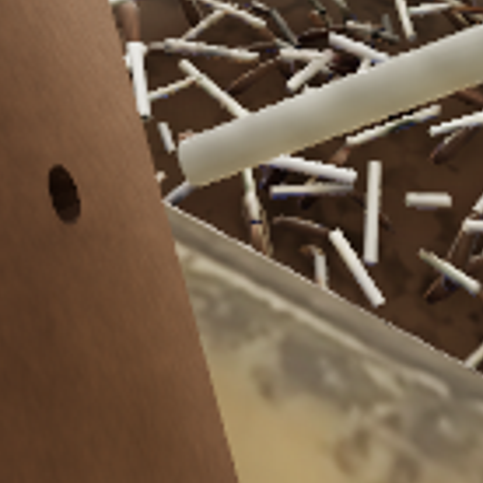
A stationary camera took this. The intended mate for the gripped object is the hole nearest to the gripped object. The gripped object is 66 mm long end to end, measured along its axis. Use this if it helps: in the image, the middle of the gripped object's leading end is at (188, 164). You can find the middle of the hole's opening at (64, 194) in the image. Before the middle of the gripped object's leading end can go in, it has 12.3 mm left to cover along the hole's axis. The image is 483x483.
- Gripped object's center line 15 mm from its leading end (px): (333, 109)
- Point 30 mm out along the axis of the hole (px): (356, 91)
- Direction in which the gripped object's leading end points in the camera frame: [-0.88, 0.37, 0.28]
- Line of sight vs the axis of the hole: 64 deg
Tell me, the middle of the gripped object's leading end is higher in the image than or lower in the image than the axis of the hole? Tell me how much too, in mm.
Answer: Lower, 1 mm
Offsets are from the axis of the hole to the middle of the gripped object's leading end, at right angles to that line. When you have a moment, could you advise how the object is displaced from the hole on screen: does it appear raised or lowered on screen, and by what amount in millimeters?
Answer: Lowered, 1 mm
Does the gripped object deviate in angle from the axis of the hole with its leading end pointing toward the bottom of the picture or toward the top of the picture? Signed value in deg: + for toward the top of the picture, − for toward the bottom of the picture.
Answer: -1
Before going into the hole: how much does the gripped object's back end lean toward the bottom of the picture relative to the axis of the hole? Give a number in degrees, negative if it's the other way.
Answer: -1
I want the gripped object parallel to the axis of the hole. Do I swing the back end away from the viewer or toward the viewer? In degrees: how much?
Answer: Away, 2 deg
